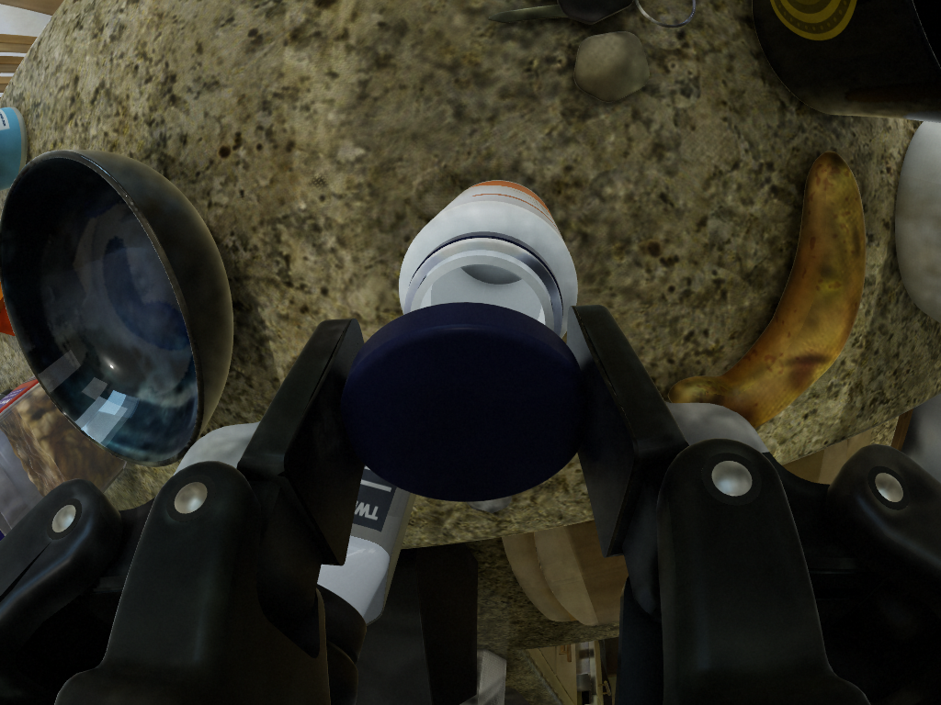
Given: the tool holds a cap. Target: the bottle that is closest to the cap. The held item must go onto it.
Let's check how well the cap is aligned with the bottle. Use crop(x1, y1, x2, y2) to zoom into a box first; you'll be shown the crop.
crop(240, 160, 630, 550)
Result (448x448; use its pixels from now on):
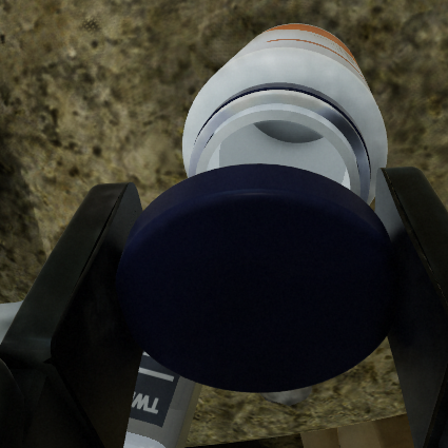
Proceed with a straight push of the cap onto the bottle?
Not yet. Swing the cap's rear end 7° to the left and 8° toward the viewer, pivoting on its leading end. Then guide it straight on.
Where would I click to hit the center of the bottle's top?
[276, 190]
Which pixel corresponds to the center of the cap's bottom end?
[258, 281]
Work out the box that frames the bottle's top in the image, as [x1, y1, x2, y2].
[194, 109, 360, 262]
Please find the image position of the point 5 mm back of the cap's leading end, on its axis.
[258, 307]
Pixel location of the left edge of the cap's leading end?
[123, 265]
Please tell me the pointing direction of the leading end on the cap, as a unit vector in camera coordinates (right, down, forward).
[-0.01, -0.60, 0.80]
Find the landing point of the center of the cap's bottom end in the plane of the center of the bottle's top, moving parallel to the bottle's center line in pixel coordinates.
[276, 190]
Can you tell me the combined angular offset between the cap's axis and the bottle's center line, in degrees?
11
